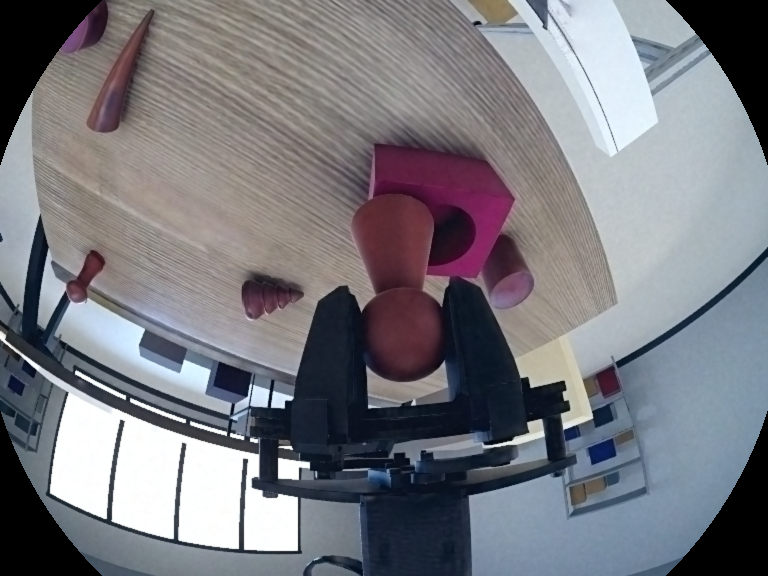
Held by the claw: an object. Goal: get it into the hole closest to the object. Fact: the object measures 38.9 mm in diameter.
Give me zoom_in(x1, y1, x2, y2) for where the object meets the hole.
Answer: zoom_in(190, 130, 520, 460)
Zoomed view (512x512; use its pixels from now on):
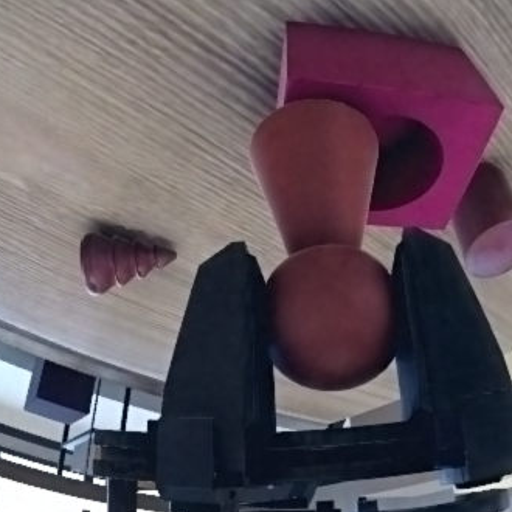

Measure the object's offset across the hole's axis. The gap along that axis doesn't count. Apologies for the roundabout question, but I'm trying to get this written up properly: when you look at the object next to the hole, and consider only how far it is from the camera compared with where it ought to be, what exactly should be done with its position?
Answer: Move it farther from the camera

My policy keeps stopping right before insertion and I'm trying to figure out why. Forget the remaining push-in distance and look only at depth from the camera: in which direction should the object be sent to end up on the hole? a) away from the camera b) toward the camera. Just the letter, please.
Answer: a

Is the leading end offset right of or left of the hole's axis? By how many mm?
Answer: Left, 21 mm

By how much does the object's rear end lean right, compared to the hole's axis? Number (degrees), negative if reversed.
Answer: 0
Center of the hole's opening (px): (383, 167)
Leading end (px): (314, 151)
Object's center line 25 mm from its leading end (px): (319, 211)
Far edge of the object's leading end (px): (325, 195)
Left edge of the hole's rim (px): (322, 178)
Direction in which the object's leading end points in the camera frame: [-0.04, -0.78, 0.63]
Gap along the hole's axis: 3 mm
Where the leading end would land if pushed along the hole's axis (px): (313, 146)
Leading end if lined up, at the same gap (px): (384, 172)
